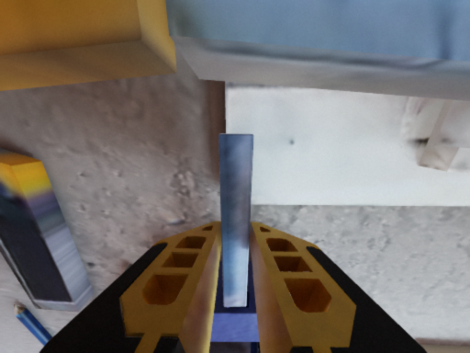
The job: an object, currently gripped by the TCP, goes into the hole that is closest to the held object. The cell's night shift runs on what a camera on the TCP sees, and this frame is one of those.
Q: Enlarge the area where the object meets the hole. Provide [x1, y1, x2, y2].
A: [160, 213, 300, 353]
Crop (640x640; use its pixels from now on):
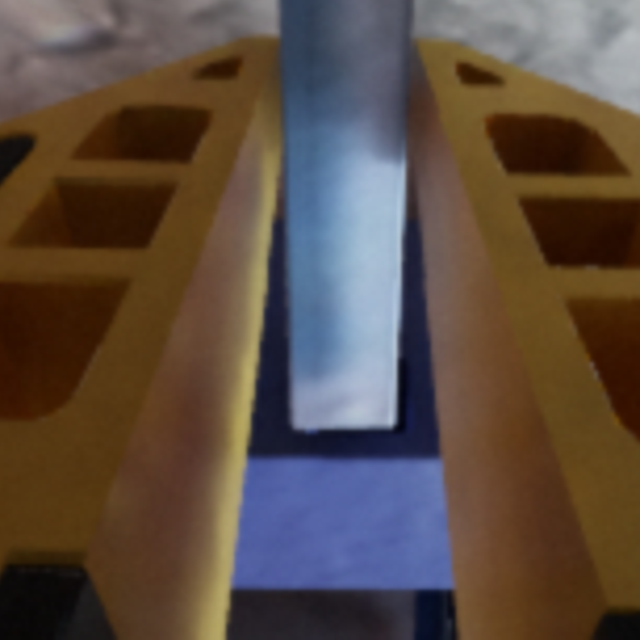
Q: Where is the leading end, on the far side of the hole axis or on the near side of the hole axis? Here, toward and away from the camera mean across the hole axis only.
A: Near side
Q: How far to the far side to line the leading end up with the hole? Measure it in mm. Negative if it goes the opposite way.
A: +7.9
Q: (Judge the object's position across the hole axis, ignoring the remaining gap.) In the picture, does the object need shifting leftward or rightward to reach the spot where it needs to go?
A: It needs shifting rightward.
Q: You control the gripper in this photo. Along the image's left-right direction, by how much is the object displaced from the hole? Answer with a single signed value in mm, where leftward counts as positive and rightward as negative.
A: +2.1 mm
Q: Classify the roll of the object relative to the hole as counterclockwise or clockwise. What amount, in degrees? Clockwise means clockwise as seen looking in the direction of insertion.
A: Counterclockwise, 1 deg
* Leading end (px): (342, 402)
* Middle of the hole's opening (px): (354, 393)
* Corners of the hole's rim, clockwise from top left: (300, 358), (408, 359), (414, 432), (295, 431)
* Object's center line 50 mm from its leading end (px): (344, 163)
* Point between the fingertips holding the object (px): (344, 65)
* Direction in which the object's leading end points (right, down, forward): [0.00, 0.95, 0.31]
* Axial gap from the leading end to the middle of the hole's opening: 11.0 mm
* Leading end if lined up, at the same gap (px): (354, 351)
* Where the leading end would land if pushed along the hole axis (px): (342, 445)
